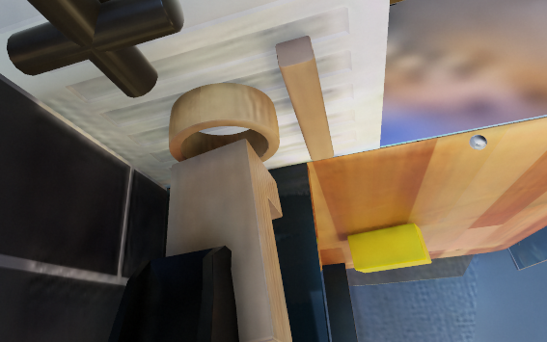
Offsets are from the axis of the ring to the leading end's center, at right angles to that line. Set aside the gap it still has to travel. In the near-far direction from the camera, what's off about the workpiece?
It's too far from the camera.
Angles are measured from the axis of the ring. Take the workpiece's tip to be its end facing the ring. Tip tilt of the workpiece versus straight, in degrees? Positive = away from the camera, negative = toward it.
+12°
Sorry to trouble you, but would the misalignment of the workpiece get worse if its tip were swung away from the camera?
Yes
